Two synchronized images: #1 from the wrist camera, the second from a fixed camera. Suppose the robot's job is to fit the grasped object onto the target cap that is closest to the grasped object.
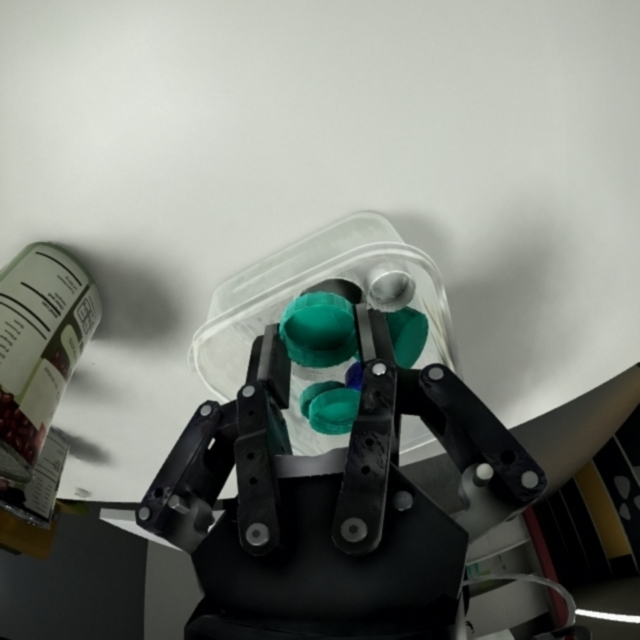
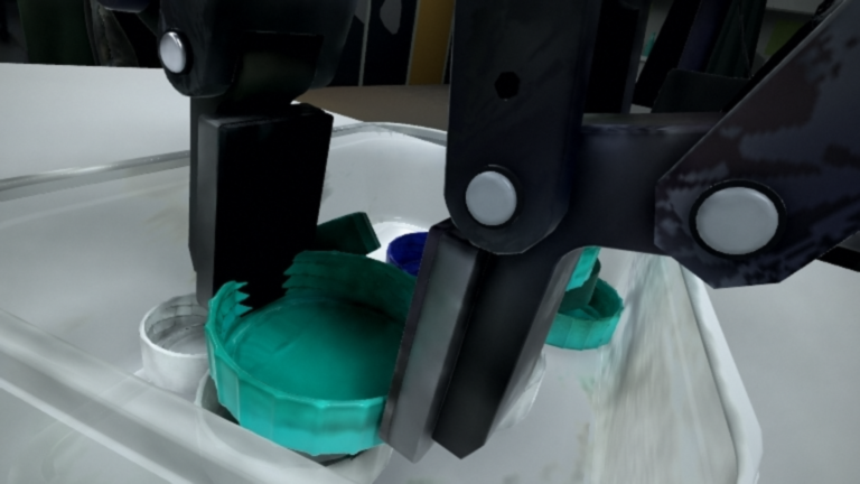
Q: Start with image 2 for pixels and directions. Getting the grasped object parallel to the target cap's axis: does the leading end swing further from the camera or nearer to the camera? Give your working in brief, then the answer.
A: Leading end at (330, 364)
10 mm back along its center line: (337, 321)
If it were straight, that would be at (334, 317)
The difference has a component of 3.2 px nearer to the camera
At about 3.23 px/mm, that's 3.2 / 3.23 = 1.0 mm
Its rear end leans asin(1.0 / 10) = 6° that way, so its leading end points further from the camera
So: nearer
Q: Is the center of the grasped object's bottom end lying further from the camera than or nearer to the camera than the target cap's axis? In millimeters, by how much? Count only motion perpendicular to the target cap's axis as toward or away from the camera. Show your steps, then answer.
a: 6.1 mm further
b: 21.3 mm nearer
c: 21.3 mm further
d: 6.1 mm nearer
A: Image 2: leading end at (330, 364), target cap at (306, 385)
Image 1: leading end at (320, 323), target cap at (331, 309)
Let g be the gap along the axis, d the offset away from image 2's camera, and s the offset to the right in image 2
s ≈ 4.1 mm
In image 2 it looks 3.9 mm out along the axis: 0.76 g + 0.66 d - 0.02 s = 3.9
In image 1 it looks -7.2 mm across the axis (right is positive): 0.7 d - 0.71 s = -7.2
Solving: g = 10.6 mm, d = -6.1 mm
So: d
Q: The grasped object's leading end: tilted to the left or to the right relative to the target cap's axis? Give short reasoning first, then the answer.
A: Leading end at (330, 364)
10 mm back along its center line: (337, 321)
If it were straight, that would be at (334, 317)
The difference has a component of 2.7 px to the right
At about 5.84 px/mm, that's 2.7 / 5.84 = 0.5 mm
Its rear end leans asin(0.5 / 10) = 3° that way, so its leading end points to the left
So: left
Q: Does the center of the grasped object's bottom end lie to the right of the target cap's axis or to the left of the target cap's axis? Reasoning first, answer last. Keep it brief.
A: Leading end at (330, 364), target cap at (306, 385)
Gap along the axis ≈ 10.5 mm
Pushed straight on, it lands at (325, 408)
Its miss has a component of 21.3 px to the right
Scale that way ≈ 5.22 px/mm
Offset = 21.3 / 5.22 = 4.1 mm
So: right
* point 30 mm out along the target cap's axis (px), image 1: (341, 349)
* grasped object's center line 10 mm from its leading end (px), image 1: (320, 336)
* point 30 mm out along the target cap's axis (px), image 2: (317, 252)
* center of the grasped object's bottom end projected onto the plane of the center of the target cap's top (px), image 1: (318, 310)
